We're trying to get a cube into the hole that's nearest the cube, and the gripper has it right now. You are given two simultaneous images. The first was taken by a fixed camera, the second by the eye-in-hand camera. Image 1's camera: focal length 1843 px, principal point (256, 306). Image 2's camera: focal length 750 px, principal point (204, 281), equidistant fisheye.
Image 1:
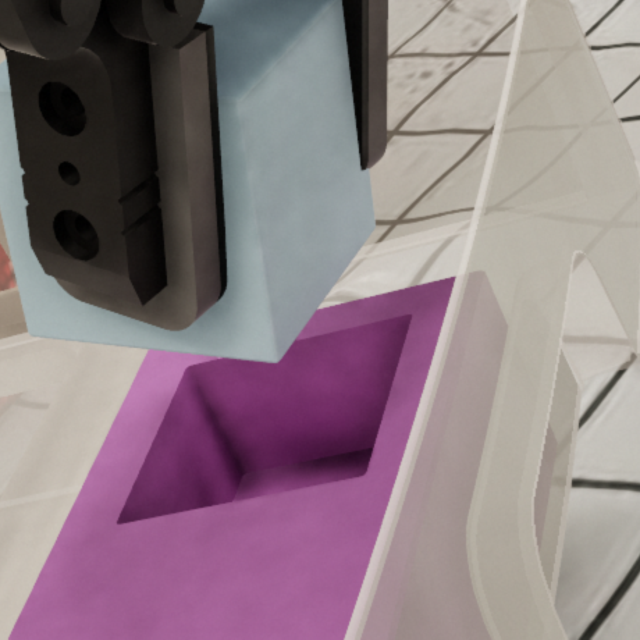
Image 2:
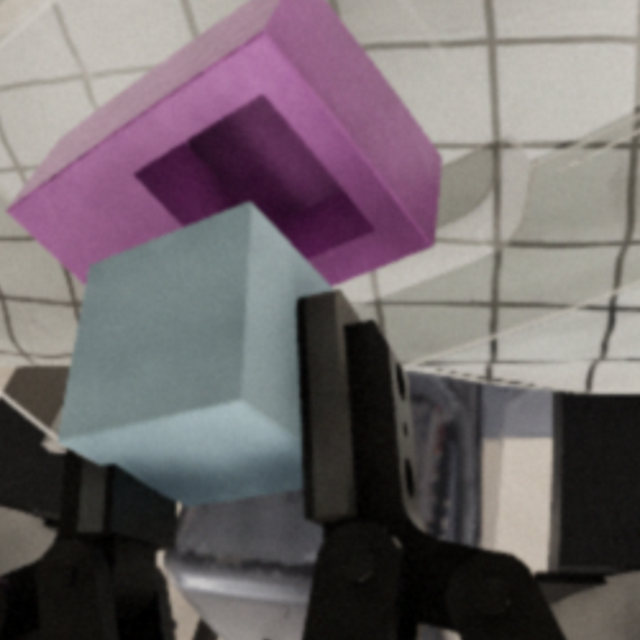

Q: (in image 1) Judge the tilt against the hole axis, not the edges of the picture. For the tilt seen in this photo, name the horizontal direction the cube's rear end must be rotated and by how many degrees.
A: Left, 15°
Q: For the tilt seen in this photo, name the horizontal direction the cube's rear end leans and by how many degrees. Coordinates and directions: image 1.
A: Right, 15°
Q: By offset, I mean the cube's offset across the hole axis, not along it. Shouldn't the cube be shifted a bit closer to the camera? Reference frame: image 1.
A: No
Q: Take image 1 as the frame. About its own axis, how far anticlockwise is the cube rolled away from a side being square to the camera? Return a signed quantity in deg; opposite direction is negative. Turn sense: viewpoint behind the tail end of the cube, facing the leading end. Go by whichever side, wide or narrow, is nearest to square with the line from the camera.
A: -29
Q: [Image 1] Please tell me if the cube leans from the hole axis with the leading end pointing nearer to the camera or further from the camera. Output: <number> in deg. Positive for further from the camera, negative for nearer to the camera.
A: +5
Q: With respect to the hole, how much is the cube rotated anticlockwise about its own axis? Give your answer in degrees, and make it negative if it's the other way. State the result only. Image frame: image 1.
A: -9
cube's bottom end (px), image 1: (207, 281)
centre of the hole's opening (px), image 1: (268, 416)
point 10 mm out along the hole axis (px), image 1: (239, 358)
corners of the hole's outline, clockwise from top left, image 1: (186, 366), (413, 313), (365, 475), (115, 525)
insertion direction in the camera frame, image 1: [0.40, 0.80, 0.44]
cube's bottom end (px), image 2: (221, 284)
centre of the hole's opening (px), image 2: (251, 200)
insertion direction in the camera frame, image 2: [0.29, -0.69, 0.67]
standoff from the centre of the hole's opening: 23 mm
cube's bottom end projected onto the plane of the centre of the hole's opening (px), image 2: (252, 207)
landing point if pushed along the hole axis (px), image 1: (276, 418)
